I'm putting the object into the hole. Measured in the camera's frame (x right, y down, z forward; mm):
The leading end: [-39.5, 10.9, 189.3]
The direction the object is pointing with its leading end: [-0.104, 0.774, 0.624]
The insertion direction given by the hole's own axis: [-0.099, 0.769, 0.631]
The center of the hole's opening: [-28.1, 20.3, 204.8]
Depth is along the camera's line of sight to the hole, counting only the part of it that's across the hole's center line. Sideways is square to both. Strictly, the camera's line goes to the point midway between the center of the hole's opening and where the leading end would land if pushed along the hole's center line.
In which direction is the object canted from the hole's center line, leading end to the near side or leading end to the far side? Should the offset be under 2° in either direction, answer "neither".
neither
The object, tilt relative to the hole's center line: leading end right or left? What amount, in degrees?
0°
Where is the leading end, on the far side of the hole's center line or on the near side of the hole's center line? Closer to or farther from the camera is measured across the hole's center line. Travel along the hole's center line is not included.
near side
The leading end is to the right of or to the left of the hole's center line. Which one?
left
